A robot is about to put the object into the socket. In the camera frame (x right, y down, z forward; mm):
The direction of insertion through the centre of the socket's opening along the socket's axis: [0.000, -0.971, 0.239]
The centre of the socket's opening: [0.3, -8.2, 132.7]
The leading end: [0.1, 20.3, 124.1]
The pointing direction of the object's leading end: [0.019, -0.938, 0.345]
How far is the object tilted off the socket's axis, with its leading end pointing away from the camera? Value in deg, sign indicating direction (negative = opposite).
6
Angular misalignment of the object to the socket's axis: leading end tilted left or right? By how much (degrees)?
1° right
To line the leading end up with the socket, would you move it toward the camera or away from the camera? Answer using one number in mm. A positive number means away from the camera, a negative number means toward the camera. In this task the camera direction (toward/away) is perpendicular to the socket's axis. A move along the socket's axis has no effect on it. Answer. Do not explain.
1.6
